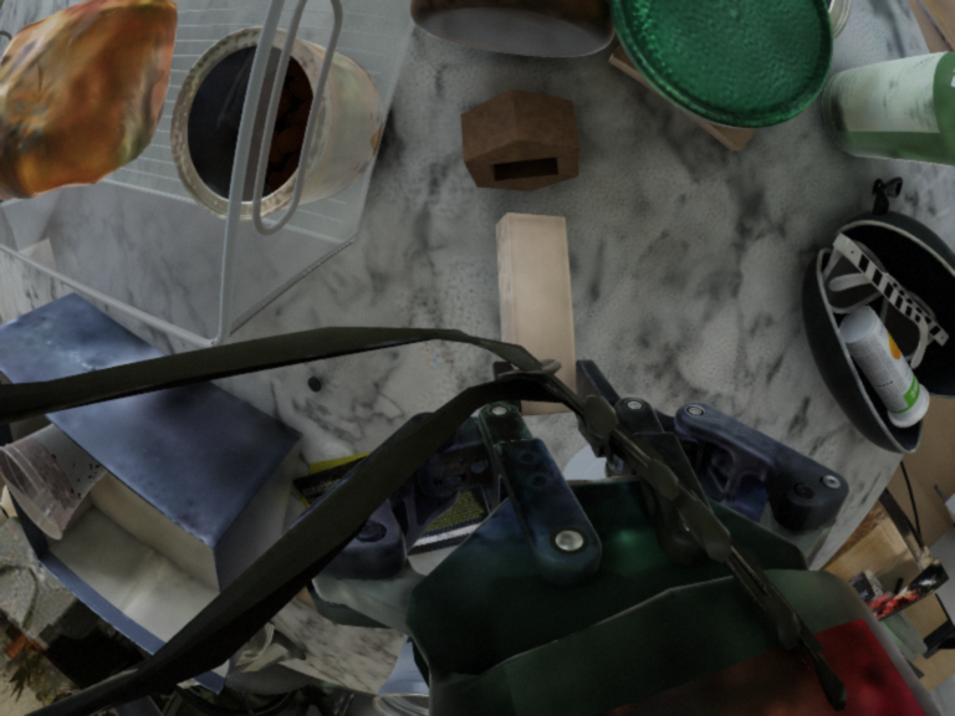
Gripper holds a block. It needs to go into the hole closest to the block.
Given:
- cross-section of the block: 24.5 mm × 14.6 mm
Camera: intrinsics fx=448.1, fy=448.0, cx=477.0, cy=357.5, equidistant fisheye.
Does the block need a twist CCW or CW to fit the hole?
It needs a 26° twist CCW.
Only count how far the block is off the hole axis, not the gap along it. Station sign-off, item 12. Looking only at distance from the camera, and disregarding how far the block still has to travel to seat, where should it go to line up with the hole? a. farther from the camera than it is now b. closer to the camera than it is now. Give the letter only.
b
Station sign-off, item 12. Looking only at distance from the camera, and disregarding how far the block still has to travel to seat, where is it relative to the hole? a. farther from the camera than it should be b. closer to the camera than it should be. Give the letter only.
a
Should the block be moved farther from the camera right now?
No
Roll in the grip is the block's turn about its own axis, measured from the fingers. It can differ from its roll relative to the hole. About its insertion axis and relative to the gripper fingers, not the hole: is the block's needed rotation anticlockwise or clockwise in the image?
anticlockwise
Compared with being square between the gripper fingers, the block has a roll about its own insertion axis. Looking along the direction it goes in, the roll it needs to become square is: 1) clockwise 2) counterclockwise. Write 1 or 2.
2
